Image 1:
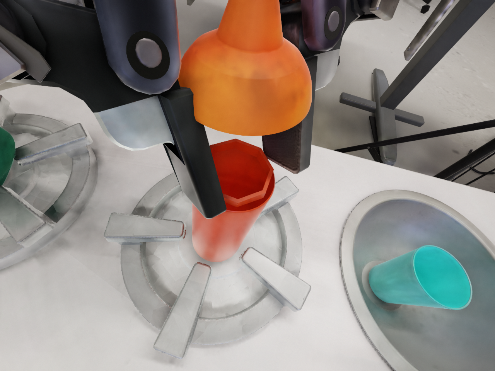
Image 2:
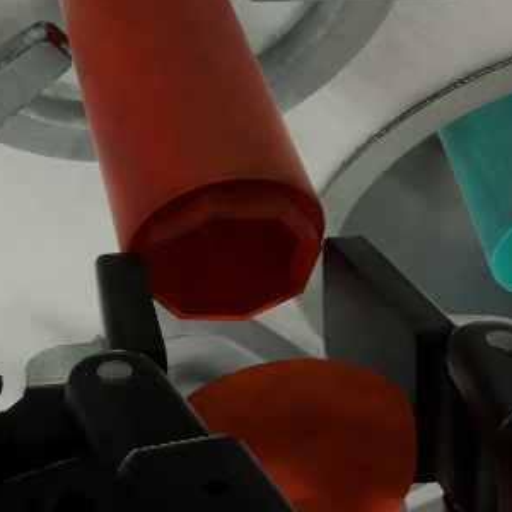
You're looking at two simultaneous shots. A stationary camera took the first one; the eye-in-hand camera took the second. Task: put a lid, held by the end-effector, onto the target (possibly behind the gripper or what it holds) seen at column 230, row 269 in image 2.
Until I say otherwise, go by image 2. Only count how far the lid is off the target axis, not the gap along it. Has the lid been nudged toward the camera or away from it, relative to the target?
Toward it
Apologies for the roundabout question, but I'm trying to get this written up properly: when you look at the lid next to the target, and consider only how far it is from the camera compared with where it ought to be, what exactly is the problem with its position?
It's too close to the camera
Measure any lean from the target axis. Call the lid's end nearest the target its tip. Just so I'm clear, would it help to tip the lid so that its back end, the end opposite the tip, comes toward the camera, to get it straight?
No
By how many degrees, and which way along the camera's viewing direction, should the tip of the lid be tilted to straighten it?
7° toward the camera
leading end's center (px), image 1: (244, 92)
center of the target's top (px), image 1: (236, 167)
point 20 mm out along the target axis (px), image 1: (243, 132)
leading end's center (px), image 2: (280, 441)
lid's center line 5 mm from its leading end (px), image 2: (289, 473)
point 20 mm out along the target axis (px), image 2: (256, 376)
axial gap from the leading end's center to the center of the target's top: 32.1 mm
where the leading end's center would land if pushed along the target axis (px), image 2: (234, 256)
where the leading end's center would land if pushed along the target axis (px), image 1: (233, 161)
